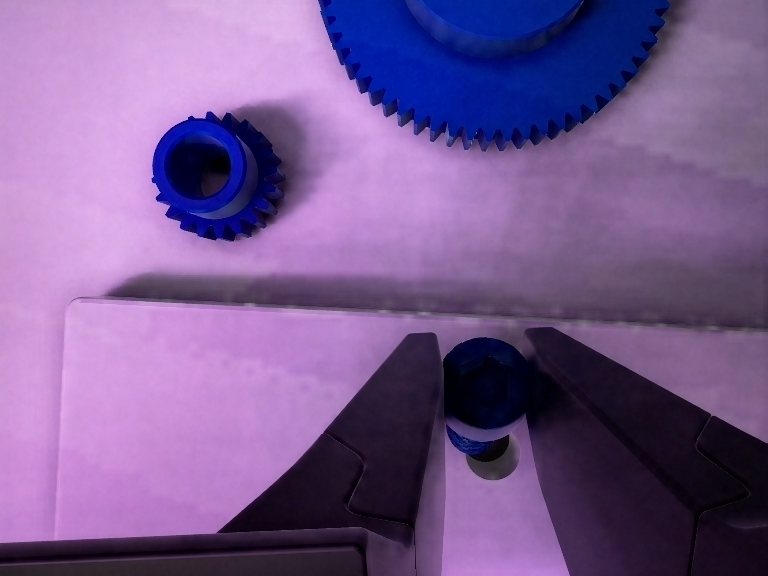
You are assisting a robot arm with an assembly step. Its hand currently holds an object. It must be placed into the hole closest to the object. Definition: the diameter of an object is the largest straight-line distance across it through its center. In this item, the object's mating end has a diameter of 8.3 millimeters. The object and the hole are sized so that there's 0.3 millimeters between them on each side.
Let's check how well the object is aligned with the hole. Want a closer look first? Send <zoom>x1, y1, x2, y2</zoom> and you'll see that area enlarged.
<zoom>340, 326, 590, 576</zoom>
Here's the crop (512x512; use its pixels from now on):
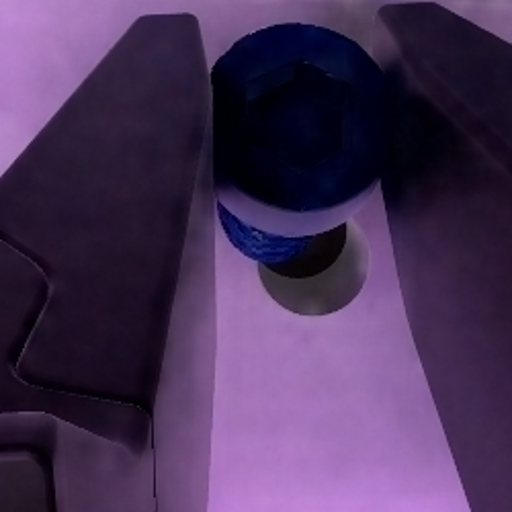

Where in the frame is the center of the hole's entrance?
(313, 260)

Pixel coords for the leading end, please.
(268, 211)

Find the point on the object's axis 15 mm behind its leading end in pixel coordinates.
(281, 163)

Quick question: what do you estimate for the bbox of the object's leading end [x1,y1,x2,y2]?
[216, 160, 320, 263]

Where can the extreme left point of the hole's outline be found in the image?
(258, 260)

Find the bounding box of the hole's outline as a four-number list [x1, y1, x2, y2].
[258, 206, 367, 314]

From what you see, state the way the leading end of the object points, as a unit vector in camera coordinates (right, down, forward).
[0.04, 0.39, 0.92]

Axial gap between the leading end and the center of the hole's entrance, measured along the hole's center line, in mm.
Unclear from nearly end-on: about 0 to 8 mm. A side view would help.

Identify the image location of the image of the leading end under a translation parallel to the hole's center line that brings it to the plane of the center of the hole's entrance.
(265, 204)

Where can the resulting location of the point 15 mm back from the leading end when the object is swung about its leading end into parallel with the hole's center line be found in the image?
(284, 248)

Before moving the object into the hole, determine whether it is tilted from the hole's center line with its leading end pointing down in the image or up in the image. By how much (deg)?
23 degrees down

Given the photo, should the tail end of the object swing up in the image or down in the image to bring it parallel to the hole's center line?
down

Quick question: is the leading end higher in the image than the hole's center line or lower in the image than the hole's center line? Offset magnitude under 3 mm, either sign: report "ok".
higher

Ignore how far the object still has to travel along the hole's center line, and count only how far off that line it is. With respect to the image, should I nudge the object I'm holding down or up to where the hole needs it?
down

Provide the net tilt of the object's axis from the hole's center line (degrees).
23
